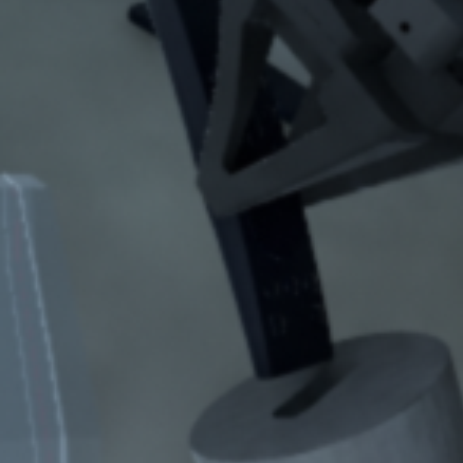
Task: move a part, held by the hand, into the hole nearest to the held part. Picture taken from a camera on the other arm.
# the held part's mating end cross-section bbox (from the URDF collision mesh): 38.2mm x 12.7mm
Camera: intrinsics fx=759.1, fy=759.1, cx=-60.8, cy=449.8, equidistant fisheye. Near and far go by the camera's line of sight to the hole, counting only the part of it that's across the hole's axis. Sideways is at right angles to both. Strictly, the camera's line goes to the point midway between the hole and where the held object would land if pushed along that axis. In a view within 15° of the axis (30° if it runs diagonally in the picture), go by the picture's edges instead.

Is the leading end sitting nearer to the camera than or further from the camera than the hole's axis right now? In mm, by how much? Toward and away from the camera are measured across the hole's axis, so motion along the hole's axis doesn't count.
Unclear from this view: probably between 1.0 mm nearer and 12.0 mm further. I'd look again from closer, or from another side.
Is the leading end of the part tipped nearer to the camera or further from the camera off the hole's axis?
Nearer
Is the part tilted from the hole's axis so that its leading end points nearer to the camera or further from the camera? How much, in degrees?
Nearer, 11.8°
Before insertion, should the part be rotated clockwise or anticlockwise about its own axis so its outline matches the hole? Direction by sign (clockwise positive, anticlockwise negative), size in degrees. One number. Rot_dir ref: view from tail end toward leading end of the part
5.8
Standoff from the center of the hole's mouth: 6.4 mm
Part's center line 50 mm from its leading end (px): (262, 219)
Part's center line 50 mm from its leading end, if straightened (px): (237, 226)
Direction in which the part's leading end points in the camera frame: [0.22, 0.97, 0.10]
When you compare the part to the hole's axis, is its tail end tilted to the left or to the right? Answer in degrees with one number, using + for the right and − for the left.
9.8
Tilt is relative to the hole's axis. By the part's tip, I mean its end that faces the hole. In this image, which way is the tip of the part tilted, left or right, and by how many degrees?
Left, 9.8 degrees
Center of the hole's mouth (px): (316, 388)
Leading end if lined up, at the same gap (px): (310, 370)
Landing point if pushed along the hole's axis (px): (301, 387)
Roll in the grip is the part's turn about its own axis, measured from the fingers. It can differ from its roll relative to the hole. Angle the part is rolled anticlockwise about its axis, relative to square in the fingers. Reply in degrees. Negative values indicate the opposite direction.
0.4
